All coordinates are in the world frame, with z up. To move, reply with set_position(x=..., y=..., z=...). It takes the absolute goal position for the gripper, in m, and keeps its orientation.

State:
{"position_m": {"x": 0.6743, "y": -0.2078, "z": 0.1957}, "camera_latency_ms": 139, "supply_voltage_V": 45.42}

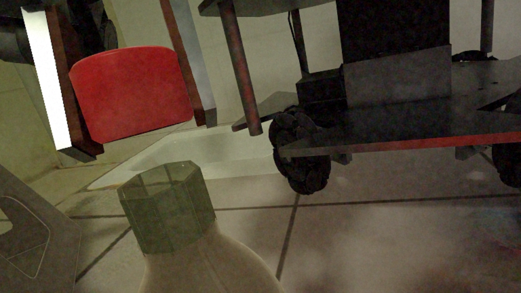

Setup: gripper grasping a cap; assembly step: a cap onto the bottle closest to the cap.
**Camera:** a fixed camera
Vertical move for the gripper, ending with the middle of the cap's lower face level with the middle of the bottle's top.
set_position(x=0.6743, y=-0.2078, z=0.1822)
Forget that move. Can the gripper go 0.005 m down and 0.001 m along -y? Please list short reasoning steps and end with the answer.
Now at {"x": 0.6743, "y": -0.2078, "z": 0.1957}
Move by {"x": 0.0000, "y": -0.0010, "z": -0.0050}
x: 0.6743 + 0.0000 = 0.6743
y: -0.2078 - 0.0010 = -0.2088
z: 0.1957 - 0.0050 = 0.1907
Final answer: set_position(x=0.6743, y=-0.2088, z=0.1907)
